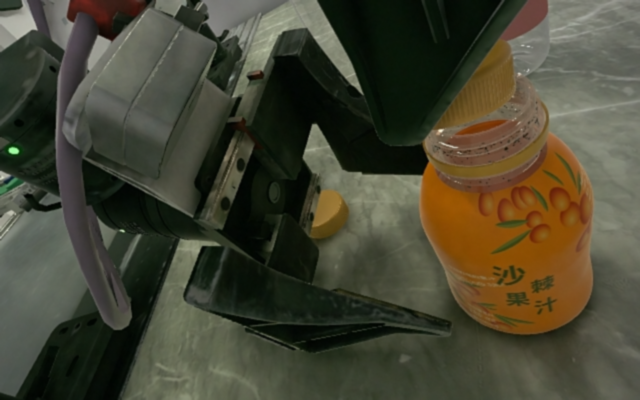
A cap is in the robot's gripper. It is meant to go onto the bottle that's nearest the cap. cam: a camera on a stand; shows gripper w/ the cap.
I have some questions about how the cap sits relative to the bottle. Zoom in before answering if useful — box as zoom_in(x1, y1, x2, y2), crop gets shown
zoom_in(370, 0, 620, 250)
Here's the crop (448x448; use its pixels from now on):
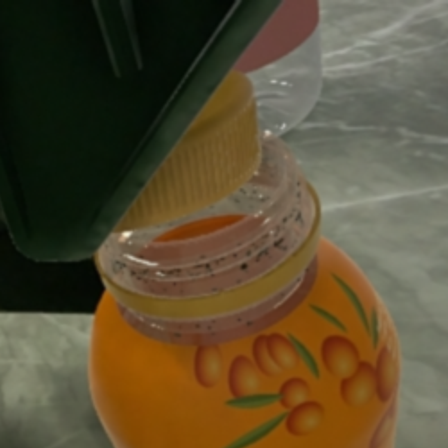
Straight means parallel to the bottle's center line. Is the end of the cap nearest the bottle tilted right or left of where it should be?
left
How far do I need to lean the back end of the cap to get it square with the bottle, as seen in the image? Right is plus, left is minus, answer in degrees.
-5°
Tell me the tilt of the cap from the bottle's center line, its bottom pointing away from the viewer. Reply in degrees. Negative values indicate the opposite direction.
-11
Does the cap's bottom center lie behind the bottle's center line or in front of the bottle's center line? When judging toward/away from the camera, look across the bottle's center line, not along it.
In front
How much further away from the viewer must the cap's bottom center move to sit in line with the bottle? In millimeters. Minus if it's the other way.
1.8
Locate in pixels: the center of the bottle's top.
(188, 183)
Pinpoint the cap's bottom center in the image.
(136, 179)
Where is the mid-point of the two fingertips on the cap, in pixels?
(140, 185)
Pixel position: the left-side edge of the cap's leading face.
(28, 207)
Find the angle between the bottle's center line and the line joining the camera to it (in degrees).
55 degrees
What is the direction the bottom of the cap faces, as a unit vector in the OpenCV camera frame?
[0.34, 0.79, 0.51]
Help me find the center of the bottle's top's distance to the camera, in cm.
13.4 cm
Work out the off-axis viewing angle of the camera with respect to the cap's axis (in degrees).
68 degrees
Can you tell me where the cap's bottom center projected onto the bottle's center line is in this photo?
(182, 158)
